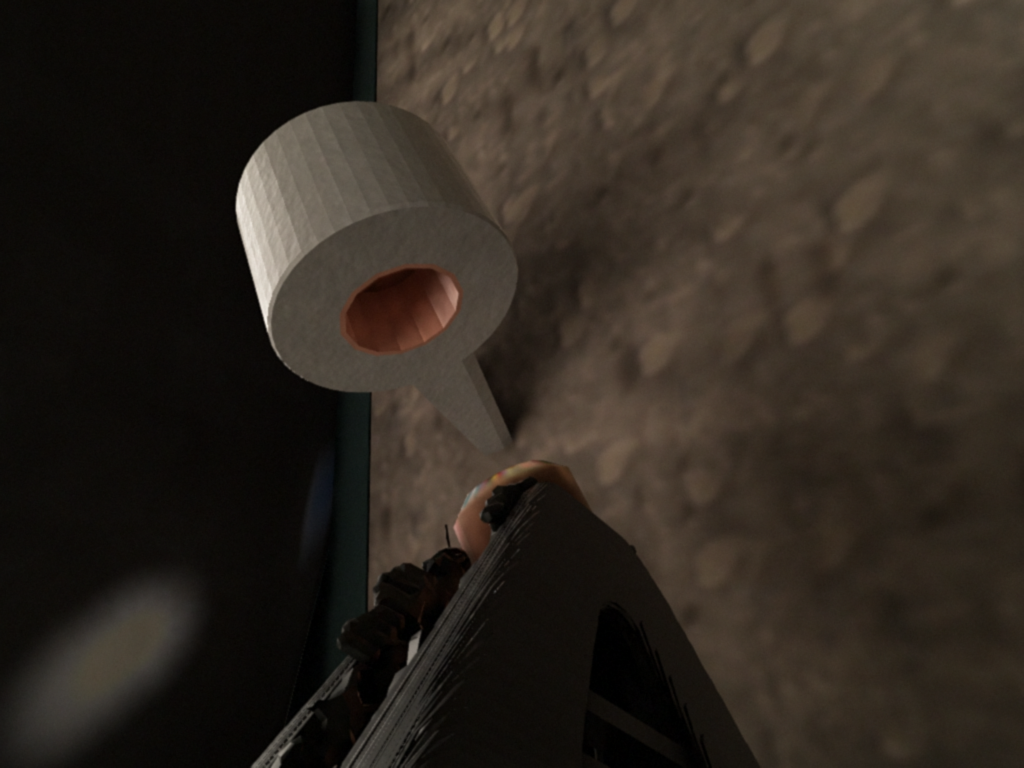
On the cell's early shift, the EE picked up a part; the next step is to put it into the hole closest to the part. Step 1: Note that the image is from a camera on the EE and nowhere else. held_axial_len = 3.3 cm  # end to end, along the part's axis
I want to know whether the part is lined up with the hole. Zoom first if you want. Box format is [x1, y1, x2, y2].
[290, 100, 730, 540]
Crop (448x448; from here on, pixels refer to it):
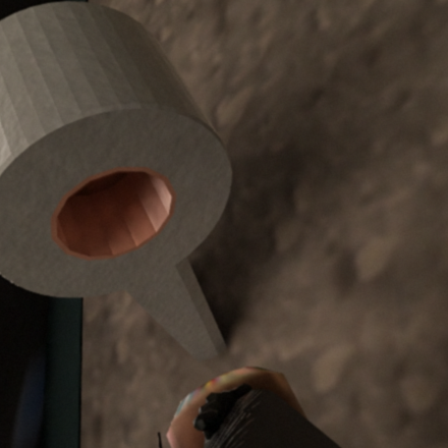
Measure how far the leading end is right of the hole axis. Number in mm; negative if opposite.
2.9
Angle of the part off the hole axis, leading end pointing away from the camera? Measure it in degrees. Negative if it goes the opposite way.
-5.8
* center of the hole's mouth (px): (115, 216)
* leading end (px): (219, 390)
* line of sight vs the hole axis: 48.9°
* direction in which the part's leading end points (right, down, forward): [-0.43, -0.80, 0.42]
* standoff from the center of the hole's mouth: 32.7 mm
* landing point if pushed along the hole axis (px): (133, 208)
